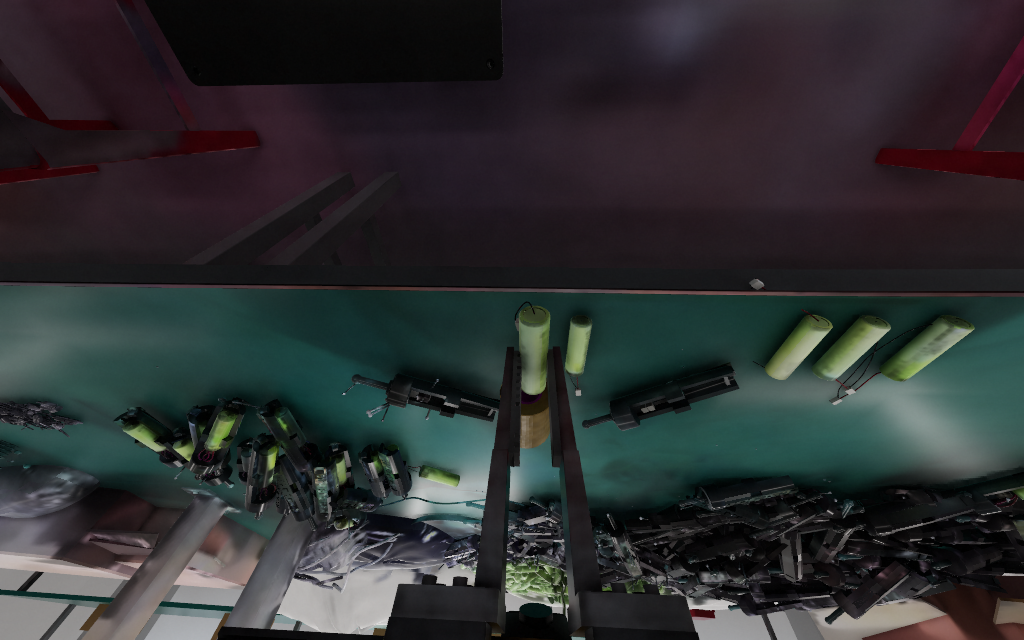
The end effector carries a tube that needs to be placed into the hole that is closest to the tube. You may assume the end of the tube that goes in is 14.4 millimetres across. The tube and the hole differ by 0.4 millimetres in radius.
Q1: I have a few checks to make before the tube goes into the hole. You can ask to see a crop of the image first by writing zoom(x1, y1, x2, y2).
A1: zoom(460, 310, 610, 460)
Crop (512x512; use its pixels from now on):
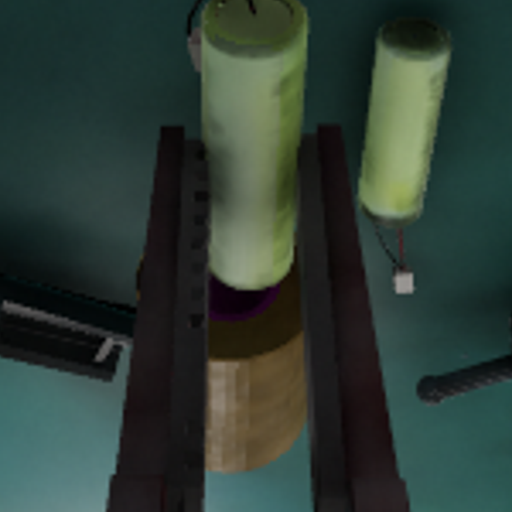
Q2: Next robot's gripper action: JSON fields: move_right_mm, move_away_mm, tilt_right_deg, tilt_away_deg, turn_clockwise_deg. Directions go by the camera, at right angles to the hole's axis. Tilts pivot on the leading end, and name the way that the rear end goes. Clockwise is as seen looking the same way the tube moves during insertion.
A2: {"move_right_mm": -3.3, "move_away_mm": 3.6, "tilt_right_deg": 0, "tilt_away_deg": -2, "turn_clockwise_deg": 0}
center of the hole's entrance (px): [228, 277]
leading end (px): [248, 258]
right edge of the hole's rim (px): [272, 279]
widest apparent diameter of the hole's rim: 87 px
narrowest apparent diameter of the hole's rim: 72 px
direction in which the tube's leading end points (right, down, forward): [0.03, 0.77, 0.63]
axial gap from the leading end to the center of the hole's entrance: 10 mm
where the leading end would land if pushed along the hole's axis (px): [247, 295]
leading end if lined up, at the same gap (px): [229, 240]
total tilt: 2 degrees
